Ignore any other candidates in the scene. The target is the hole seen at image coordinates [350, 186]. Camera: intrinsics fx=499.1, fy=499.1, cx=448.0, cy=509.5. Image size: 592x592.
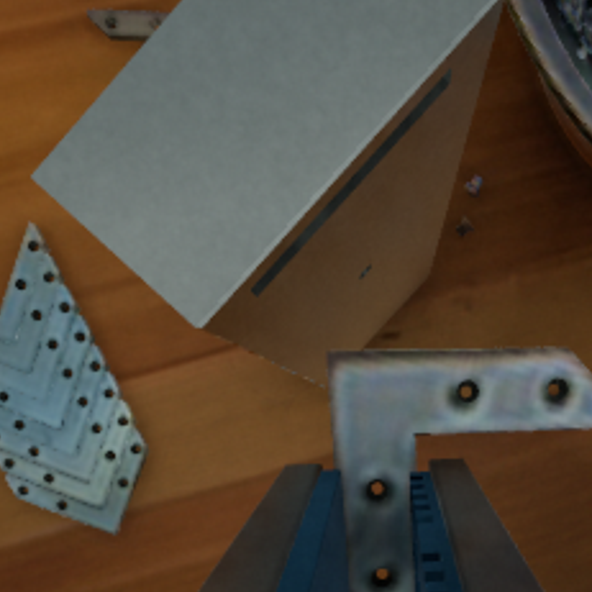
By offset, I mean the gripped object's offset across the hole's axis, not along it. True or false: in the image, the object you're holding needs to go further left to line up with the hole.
False
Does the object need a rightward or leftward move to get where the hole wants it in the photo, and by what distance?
Rightward, 19 mm
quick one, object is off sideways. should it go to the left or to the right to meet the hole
to the right
